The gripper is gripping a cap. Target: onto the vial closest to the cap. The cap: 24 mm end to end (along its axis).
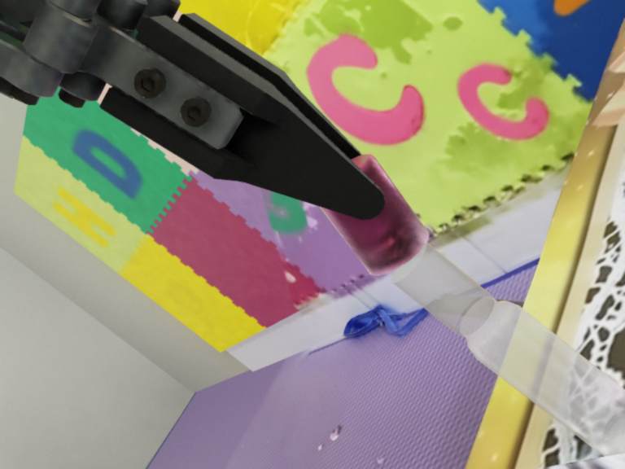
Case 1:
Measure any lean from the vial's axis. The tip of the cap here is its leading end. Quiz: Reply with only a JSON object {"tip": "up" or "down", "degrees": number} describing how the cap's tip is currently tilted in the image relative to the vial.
{"tip": "down", "degrees": 14}
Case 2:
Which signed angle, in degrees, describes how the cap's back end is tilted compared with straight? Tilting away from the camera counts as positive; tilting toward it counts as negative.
-5°
